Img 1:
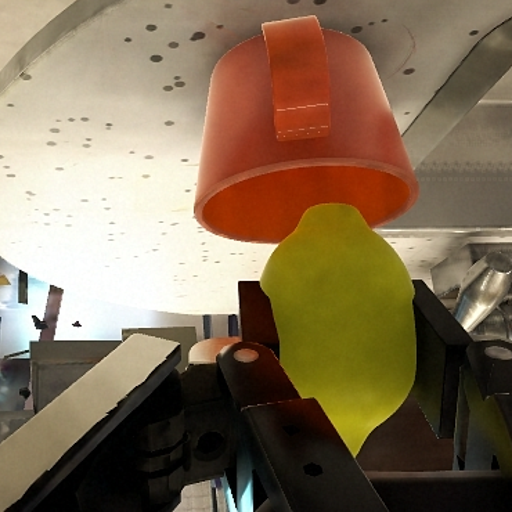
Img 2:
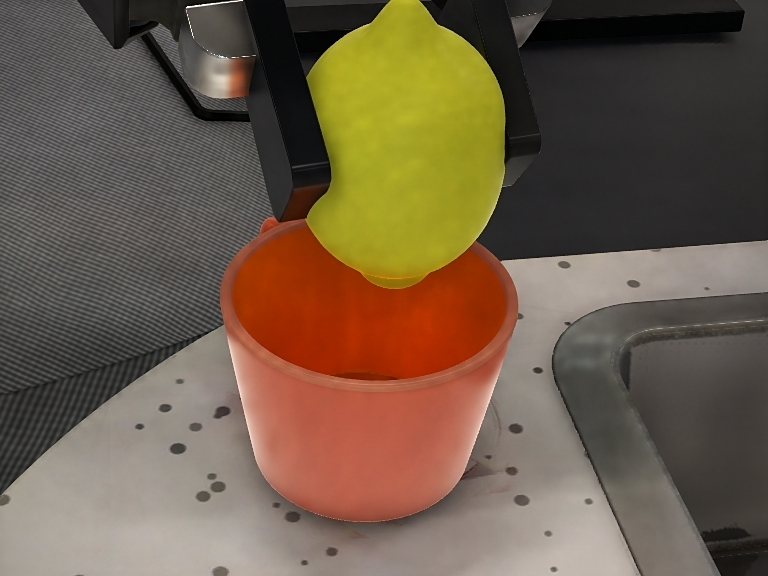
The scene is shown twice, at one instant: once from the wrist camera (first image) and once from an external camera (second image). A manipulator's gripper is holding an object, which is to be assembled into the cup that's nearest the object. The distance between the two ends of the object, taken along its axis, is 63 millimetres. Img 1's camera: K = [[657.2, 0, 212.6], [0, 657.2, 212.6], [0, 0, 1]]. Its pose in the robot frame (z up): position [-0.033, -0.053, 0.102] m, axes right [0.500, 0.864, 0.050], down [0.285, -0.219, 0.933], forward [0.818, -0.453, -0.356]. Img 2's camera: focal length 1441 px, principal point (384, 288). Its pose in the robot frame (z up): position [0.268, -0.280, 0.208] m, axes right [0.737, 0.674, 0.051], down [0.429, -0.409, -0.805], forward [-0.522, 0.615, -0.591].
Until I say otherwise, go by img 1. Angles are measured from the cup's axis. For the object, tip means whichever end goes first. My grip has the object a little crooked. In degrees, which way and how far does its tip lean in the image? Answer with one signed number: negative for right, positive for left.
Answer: -4°
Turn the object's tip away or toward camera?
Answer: away
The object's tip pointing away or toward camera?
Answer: toward
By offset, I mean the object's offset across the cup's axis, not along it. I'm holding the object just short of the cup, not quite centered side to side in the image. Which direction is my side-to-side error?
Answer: Rightward.
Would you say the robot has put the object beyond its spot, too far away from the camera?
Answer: No
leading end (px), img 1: (331, 205)
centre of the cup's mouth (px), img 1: (304, 210)
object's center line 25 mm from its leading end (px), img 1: (335, 302)
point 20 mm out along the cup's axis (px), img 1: (312, 284)
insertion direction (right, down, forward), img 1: [-0.05, -0.93, 0.36]
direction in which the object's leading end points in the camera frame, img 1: [0.01, -0.97, 0.26]
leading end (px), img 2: (394, 273)
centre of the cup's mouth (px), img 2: (369, 290)
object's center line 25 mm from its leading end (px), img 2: (398, 173)
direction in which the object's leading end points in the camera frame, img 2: [-0.03, 0.73, 0.68]
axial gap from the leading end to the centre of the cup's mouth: 0.4 mm
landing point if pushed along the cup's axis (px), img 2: (394, 274)
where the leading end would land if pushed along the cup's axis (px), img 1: (330, 203)
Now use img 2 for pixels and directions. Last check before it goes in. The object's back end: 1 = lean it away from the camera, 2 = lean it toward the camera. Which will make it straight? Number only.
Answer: 1
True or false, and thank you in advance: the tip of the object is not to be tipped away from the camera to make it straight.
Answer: True
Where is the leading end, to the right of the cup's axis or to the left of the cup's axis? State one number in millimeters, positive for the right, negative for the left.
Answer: 4.5
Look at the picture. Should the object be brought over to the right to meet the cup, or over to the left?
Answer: left
